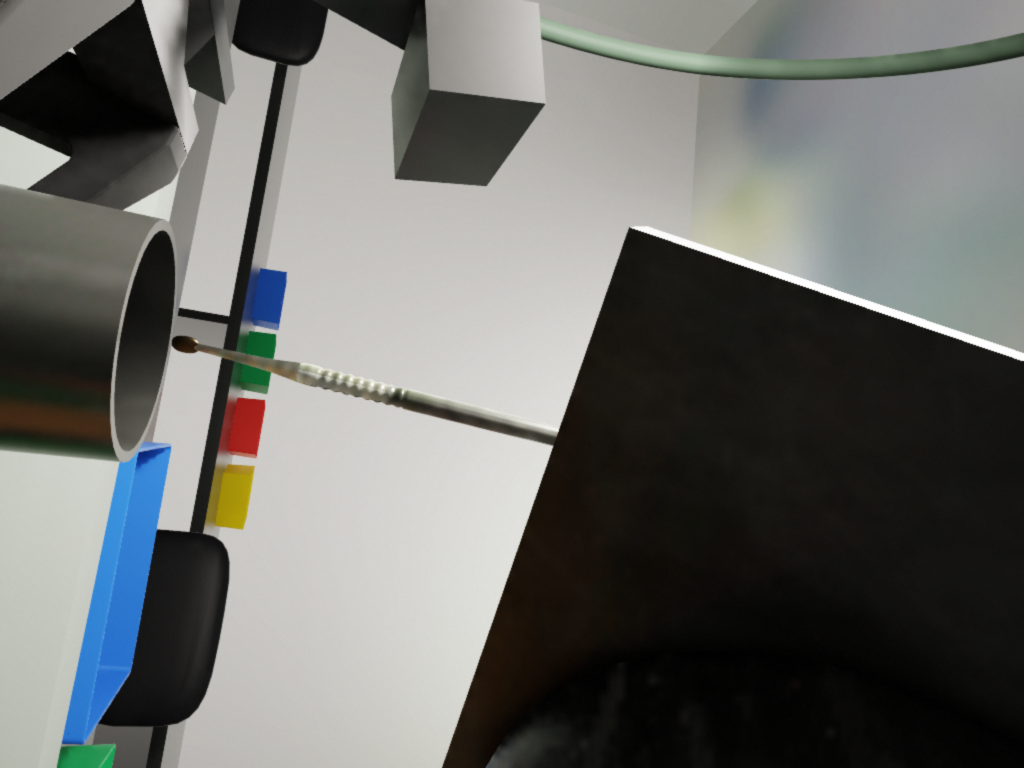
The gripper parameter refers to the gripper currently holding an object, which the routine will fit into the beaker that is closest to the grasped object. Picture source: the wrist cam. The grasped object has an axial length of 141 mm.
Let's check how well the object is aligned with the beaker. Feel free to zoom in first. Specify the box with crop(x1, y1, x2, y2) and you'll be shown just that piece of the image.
crop(0, 90, 470, 560)
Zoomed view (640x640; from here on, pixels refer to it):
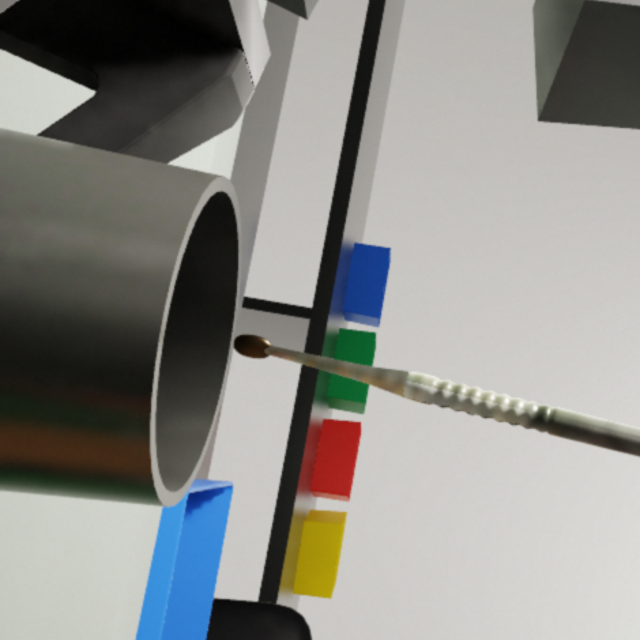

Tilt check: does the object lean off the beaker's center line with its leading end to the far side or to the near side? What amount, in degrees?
10.4° to the far side

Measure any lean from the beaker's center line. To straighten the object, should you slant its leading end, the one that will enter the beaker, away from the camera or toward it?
toward

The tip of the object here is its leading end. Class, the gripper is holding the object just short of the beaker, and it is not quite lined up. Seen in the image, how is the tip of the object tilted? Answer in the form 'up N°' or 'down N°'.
up 5.4°

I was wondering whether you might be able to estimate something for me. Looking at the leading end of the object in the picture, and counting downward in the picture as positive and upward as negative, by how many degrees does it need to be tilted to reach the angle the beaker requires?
+5.4°
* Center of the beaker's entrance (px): (201, 341)
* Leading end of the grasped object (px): (234, 342)
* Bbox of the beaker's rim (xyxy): [154, 192, 238, 492]
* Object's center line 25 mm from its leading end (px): (411, 386)
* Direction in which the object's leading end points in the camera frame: [-0.96, -0.25, -0.12]
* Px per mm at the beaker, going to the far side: 1.6
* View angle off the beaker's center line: 79.0°
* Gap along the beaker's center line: 0.0040 m
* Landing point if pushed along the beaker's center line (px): (203, 337)
